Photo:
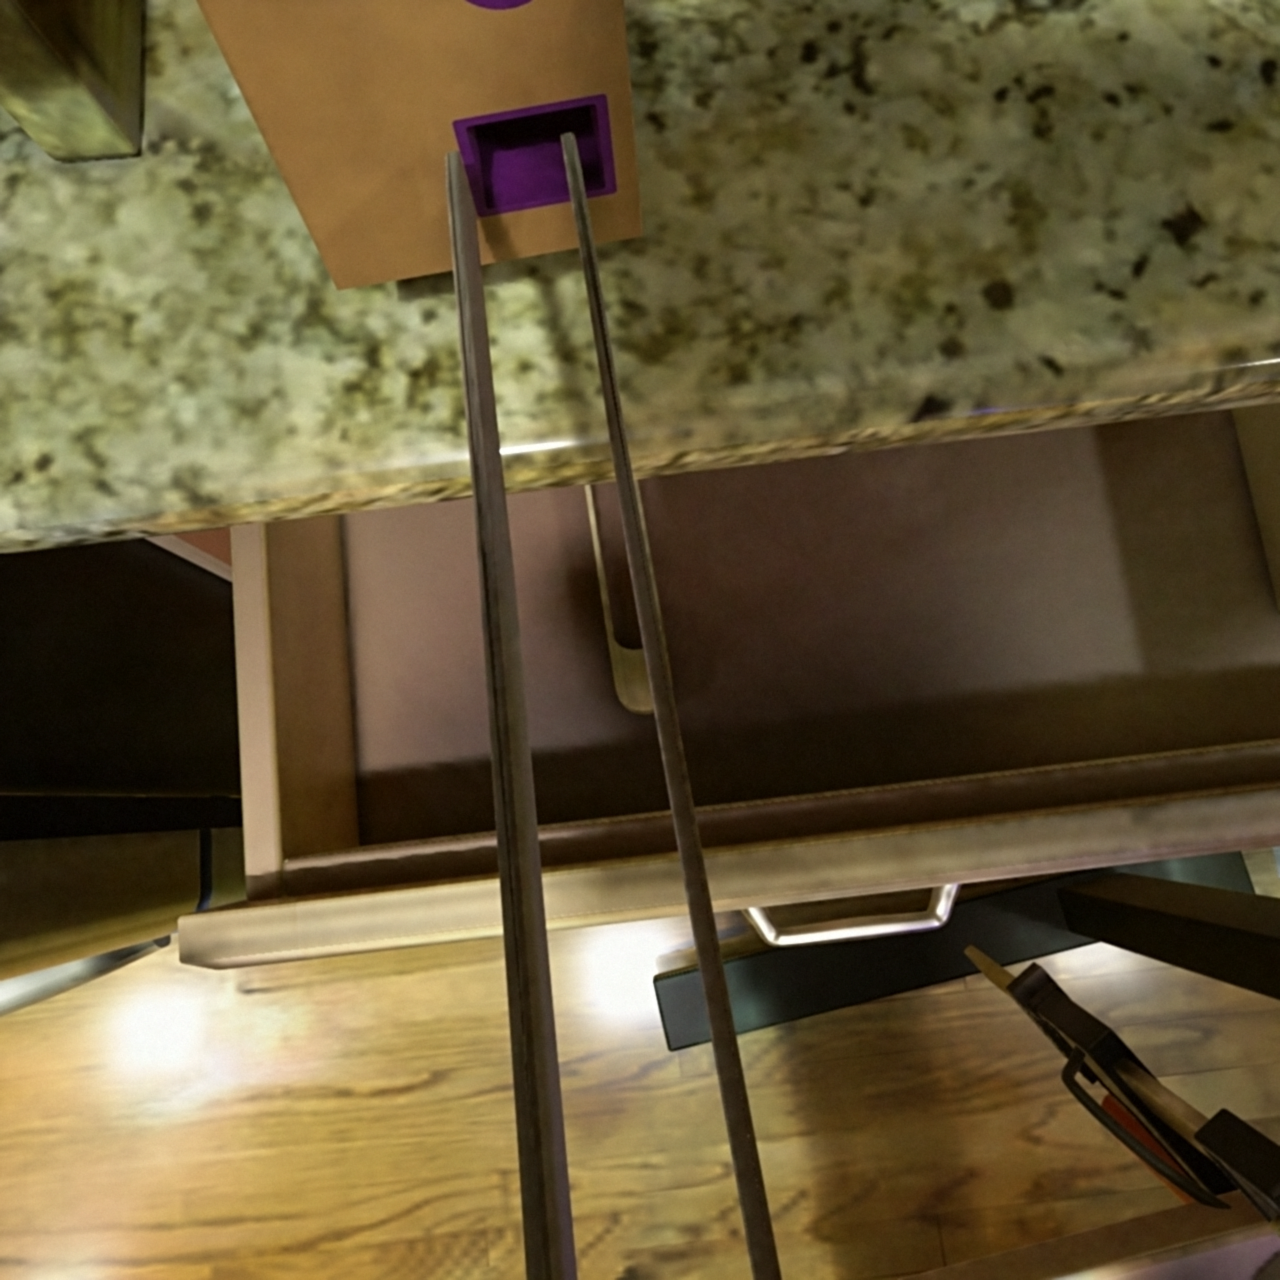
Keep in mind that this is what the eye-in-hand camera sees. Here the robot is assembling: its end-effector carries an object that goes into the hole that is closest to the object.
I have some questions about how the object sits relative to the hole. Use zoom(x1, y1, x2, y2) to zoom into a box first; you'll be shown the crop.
zoom(180, 0, 820, 640)
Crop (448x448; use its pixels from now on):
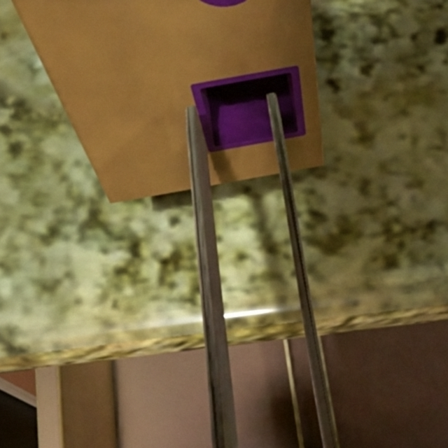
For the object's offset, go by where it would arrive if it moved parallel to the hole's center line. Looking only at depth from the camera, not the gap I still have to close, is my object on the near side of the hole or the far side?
It's on the near side.
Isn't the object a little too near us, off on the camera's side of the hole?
Yes
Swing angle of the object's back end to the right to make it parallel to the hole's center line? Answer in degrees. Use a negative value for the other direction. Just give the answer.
1
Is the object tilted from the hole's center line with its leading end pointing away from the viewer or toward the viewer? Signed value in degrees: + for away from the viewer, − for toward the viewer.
5
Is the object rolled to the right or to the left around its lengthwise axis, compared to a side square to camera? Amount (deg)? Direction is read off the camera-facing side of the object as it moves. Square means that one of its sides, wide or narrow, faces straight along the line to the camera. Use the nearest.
left, 4°
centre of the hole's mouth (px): (251, 111)
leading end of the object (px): (235, 124)
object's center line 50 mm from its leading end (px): (252, 251)
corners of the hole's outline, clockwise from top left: (199, 88), (291, 72), (298, 131), (214, 146)
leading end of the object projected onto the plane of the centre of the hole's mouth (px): (232, 99)
